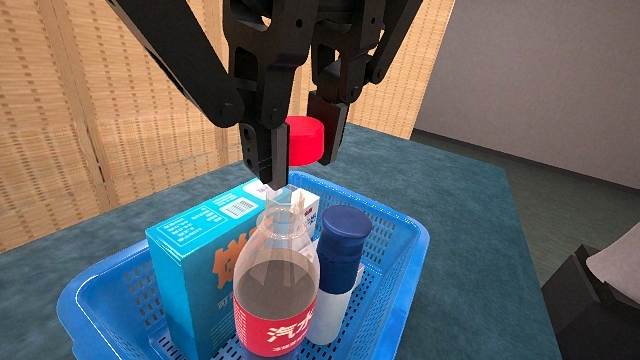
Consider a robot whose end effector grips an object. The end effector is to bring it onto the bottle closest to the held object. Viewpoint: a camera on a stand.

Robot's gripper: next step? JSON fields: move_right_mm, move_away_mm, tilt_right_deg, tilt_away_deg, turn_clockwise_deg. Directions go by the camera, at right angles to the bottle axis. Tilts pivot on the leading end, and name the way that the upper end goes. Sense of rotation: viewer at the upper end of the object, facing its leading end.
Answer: {"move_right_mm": -3.8, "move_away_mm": 1.5, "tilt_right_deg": 8, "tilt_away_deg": 5, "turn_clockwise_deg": 0}
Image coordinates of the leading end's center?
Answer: (296, 153)
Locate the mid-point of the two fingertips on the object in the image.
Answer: (296, 157)
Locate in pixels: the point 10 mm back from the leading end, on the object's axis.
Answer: (295, 136)
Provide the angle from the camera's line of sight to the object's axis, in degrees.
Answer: 62
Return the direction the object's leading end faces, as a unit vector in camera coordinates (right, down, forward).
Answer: [-0.02, 0.83, 0.56]
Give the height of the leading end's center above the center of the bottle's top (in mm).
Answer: 27.2
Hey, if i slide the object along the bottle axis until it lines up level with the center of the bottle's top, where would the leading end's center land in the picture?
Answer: (291, 195)
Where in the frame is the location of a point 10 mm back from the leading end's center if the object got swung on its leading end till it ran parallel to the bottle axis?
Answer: (298, 136)
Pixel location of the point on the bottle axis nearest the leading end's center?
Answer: (289, 151)
